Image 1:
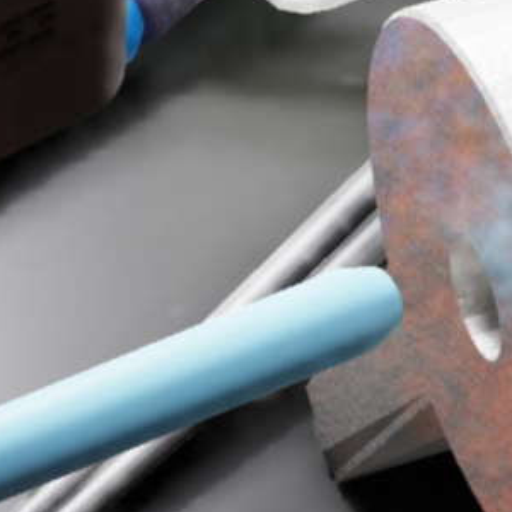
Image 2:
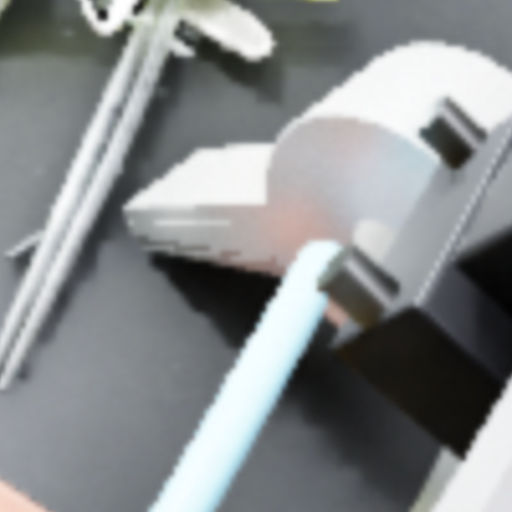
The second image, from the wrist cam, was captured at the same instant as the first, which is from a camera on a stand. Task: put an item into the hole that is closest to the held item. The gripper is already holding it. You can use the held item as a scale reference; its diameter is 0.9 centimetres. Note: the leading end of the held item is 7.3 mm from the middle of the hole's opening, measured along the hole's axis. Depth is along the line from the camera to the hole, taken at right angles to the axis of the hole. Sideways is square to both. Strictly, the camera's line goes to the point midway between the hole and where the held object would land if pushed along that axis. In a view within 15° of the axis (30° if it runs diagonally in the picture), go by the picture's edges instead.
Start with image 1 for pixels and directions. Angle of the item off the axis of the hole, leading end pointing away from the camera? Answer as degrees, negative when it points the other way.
+17
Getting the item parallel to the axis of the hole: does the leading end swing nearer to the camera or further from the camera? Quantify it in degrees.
nearer, 17°
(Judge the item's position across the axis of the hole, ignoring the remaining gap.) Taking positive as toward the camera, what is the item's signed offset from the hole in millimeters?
-7.4 mm
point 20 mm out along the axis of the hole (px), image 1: (288, 350)
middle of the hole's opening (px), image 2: (382, 250)
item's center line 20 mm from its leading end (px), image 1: (222, 363)
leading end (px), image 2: (326, 253)
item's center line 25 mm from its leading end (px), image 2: (277, 343)
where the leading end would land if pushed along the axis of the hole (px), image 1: (449, 279)
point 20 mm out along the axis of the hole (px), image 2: (318, 309)
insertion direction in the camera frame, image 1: [0.92, -0.27, 0.30]
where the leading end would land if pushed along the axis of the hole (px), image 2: (349, 233)
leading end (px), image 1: (382, 298)
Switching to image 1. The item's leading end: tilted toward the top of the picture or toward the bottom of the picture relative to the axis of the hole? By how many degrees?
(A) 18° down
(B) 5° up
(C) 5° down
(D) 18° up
B
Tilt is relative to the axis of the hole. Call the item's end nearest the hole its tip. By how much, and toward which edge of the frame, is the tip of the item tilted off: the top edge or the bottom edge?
5° toward the top edge
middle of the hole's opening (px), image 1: (475, 296)
